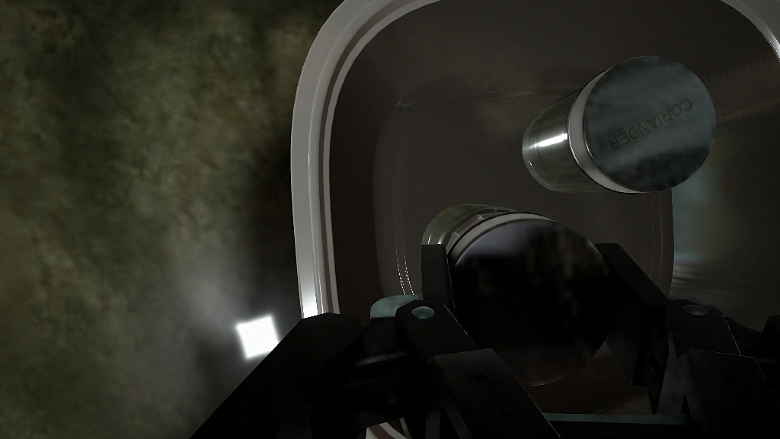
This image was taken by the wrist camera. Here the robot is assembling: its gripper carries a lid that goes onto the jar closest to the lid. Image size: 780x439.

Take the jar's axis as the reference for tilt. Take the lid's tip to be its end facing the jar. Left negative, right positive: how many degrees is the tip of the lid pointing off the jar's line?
3°
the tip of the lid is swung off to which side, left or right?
right
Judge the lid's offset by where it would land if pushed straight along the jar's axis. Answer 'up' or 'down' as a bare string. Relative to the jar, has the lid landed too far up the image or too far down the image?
down
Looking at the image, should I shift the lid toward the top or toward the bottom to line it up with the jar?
Shift it toward the top of the image.
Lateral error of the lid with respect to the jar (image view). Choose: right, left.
Left
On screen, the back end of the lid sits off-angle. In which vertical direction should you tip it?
Up
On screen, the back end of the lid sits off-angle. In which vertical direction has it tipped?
Down
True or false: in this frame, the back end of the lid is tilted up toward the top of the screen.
False
